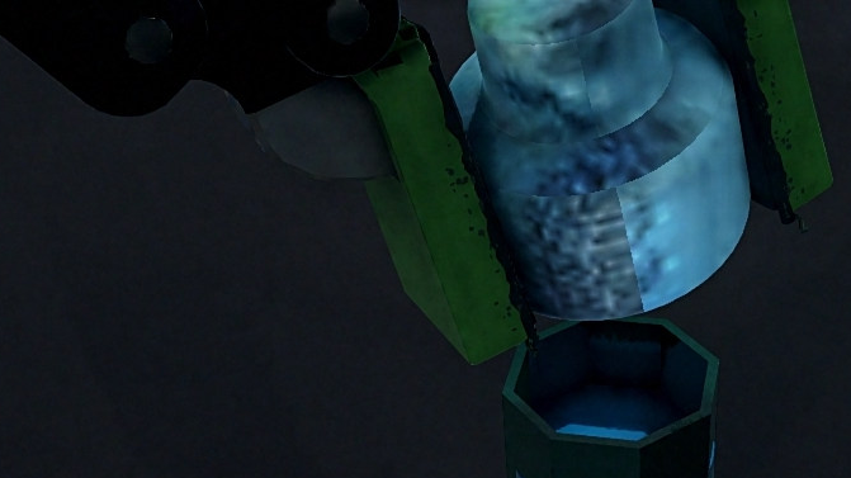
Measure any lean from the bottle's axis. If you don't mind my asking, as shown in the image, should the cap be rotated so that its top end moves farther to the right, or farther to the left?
Its top end should move 9° farther to the right.
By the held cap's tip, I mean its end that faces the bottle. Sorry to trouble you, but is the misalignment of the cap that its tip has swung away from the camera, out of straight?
Yes
